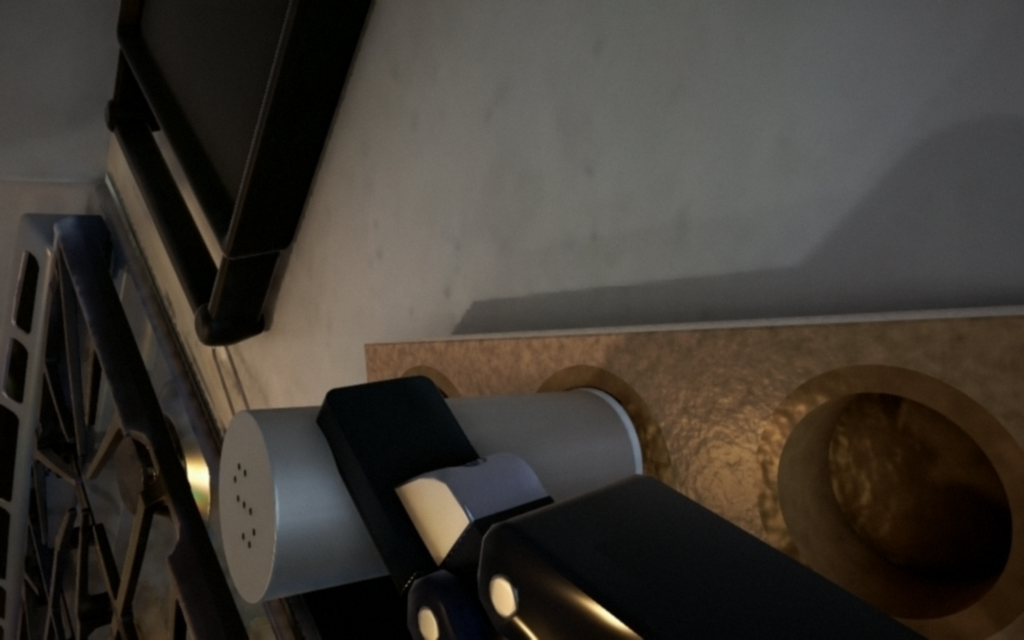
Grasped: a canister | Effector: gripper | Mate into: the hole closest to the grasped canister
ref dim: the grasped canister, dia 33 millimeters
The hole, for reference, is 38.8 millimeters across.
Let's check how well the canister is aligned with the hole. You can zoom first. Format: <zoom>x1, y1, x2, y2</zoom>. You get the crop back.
<zoom>170, 10, 800, 640</zoom>
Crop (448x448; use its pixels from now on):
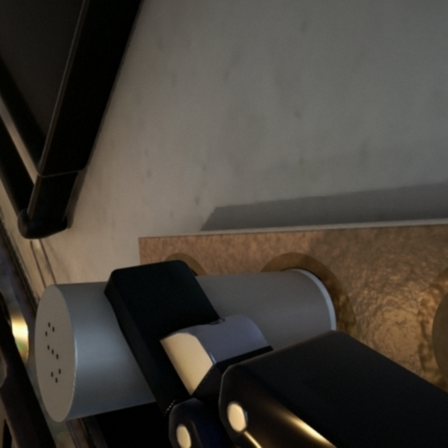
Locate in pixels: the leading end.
(300, 319)
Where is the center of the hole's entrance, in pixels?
(298, 323)
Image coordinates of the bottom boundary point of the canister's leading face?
(311, 370)
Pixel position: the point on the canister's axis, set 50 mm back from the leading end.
(164, 337)
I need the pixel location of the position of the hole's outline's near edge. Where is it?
(341, 311)
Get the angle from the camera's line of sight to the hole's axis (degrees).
45°
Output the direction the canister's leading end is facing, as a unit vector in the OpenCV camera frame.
[0.80, 0.01, 0.60]
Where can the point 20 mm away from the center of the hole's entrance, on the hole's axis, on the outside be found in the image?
(255, 336)
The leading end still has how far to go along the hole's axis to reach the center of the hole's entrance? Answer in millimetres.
3.5 mm
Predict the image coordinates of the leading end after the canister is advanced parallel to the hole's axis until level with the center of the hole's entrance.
(307, 316)
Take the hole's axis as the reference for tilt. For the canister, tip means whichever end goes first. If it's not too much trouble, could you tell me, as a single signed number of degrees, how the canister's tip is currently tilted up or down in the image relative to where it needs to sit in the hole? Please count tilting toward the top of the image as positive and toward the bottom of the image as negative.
-6°
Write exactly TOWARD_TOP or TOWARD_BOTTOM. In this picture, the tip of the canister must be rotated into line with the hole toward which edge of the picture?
TOWARD_TOP
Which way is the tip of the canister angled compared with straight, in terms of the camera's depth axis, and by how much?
Toward the camera, 3°
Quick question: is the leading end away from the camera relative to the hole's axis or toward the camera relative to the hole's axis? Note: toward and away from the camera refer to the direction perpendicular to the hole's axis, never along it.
Toward
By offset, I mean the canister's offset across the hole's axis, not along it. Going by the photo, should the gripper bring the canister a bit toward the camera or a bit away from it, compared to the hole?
A bit away from the camera, 4.6 mm.
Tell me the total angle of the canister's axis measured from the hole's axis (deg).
7°
